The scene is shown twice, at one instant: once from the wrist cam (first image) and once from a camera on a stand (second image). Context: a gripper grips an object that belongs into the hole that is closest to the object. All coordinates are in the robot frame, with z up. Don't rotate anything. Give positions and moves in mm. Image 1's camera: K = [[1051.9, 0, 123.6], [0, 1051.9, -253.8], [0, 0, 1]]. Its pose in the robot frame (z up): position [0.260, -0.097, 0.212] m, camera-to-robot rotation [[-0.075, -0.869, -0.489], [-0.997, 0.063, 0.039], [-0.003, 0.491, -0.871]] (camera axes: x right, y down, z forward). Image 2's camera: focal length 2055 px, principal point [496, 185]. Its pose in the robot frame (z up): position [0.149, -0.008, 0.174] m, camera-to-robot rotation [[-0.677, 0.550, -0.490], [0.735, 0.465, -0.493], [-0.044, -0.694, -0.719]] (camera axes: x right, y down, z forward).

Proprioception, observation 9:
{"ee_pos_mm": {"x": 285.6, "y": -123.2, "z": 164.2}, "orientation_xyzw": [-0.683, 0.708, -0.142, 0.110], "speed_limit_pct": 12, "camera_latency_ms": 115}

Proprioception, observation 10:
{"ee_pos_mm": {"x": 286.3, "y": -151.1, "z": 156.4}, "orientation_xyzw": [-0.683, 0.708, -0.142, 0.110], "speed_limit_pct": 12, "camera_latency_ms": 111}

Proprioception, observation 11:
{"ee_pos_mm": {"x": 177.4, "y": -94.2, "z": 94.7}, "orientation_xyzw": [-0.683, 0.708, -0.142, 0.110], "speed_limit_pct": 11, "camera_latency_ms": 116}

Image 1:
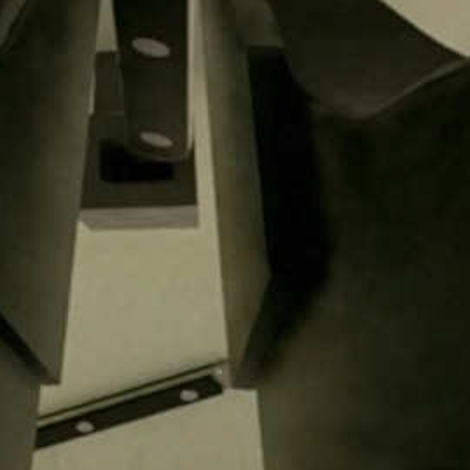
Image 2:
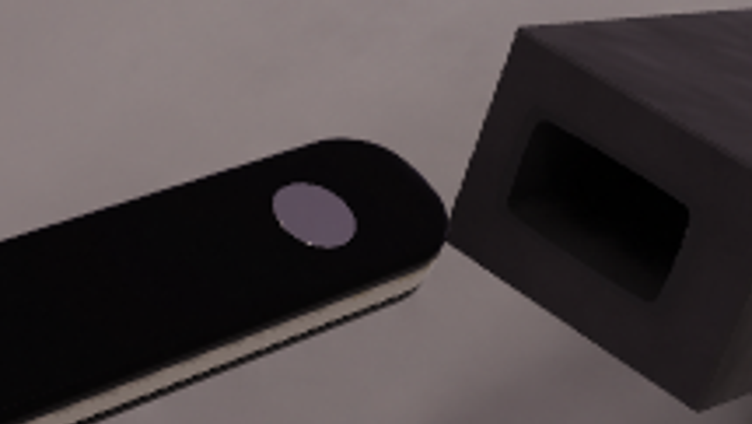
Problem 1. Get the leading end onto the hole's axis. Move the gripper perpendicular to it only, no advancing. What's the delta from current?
{"x": -0.1, "y": 6.1, "z": 0.2}
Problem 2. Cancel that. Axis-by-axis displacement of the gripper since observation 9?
{"x": -108.2, "y": 29.0, "z": -69.5}
